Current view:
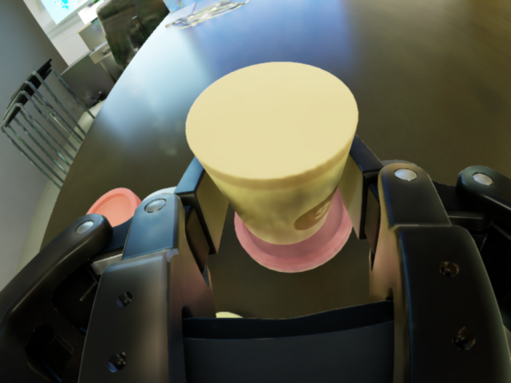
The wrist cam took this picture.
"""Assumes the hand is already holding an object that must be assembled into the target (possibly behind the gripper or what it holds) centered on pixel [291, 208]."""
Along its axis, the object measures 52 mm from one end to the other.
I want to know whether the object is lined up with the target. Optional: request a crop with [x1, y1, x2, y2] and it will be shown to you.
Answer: [160, 70, 400, 310]
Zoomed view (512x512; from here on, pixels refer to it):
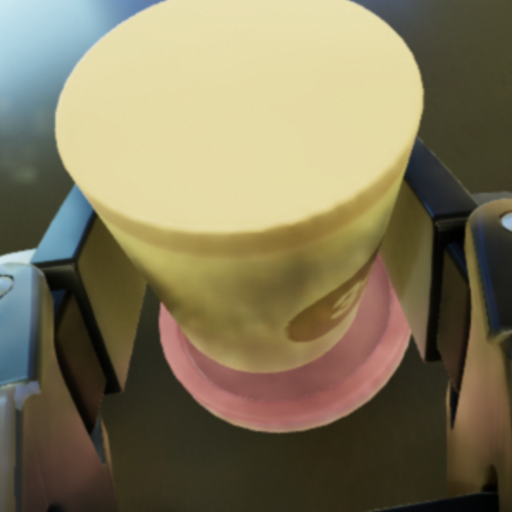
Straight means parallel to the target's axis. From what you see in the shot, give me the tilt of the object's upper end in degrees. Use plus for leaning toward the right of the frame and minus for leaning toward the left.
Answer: 6.8°
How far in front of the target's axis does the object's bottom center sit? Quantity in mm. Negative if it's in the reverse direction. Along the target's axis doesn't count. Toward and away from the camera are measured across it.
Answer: 0.0
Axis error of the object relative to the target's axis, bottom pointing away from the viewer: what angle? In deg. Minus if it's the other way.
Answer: +6.1
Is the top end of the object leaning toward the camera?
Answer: Yes
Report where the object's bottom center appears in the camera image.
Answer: (265, 284)
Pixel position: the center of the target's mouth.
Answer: (281, 295)
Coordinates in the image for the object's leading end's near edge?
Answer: (296, 369)
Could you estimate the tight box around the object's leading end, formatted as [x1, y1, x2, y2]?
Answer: [172, 207, 361, 374]
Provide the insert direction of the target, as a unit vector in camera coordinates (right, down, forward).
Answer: [0.30, 0.56, 0.77]
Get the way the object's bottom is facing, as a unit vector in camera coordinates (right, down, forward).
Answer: [0.17, 0.52, 0.84]
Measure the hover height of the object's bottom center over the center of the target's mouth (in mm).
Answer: 5.8
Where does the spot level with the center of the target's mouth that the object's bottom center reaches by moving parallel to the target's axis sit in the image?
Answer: (272, 299)
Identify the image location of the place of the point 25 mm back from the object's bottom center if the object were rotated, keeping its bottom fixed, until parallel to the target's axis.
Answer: (232, 202)
